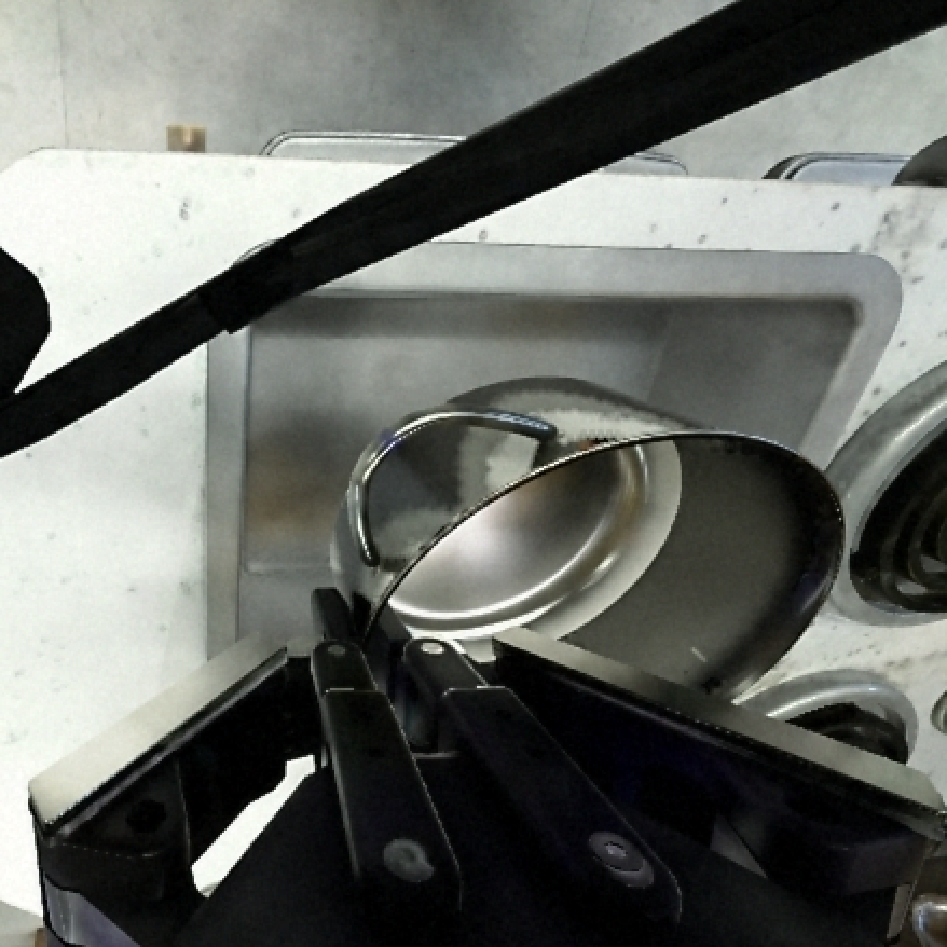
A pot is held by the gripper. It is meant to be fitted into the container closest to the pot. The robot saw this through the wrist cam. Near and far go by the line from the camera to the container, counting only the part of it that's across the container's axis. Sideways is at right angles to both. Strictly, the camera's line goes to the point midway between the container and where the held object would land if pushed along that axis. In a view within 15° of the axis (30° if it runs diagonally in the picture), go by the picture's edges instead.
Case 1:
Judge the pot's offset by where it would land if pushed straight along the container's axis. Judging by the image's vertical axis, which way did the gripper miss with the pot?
Down
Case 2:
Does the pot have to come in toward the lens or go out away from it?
out
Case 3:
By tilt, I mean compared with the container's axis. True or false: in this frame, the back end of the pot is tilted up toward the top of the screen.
False
